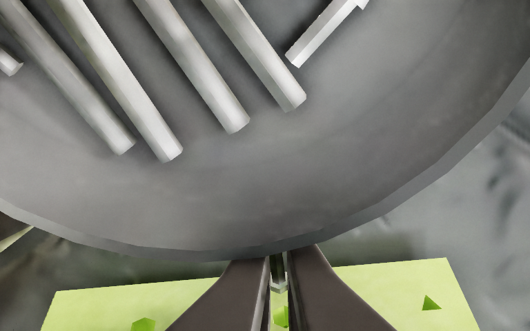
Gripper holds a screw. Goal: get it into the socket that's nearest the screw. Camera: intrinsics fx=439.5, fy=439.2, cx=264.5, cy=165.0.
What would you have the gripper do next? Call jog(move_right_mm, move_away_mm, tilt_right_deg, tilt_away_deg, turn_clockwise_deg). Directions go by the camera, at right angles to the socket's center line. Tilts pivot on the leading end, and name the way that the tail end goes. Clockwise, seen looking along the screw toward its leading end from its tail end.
jog(0.4, -3.0, 1, -1, 0)
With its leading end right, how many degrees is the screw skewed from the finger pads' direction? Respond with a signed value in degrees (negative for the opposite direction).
5
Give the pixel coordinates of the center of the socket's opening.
(284, 316)
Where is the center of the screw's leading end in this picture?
(279, 285)
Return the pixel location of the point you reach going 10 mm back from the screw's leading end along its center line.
(276, 261)
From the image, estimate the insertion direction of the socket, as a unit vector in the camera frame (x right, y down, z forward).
[0.09, 0.79, 0.61]
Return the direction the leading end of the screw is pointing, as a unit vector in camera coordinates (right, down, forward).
[0.11, 0.79, 0.60]
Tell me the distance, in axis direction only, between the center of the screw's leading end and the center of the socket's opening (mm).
10 mm
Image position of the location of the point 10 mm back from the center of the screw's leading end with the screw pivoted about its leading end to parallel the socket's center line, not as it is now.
(277, 261)
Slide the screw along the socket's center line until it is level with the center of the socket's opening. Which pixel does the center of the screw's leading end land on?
(282, 307)
